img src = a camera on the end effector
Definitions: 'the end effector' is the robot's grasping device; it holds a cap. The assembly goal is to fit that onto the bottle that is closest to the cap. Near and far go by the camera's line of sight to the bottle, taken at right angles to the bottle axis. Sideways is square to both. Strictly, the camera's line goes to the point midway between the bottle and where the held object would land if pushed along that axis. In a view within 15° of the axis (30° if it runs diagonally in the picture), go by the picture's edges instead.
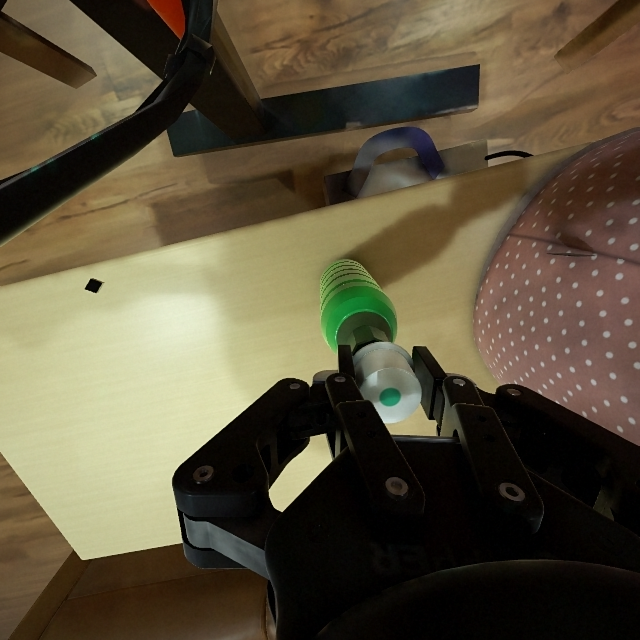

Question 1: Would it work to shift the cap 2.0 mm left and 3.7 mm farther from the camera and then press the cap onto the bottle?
Yes. It's already straight, so go ahead.

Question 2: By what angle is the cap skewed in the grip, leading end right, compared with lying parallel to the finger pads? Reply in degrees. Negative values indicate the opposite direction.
-2

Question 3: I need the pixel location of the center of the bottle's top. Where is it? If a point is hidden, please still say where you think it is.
(371, 359)

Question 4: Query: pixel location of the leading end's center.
(380, 372)

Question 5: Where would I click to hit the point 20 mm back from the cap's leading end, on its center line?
(388, 393)

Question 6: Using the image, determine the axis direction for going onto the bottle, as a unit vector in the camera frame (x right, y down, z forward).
[-0.01, -0.34, 0.94]

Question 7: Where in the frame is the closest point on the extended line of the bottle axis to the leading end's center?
(379, 378)

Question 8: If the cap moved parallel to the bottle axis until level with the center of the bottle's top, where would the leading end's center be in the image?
(373, 353)
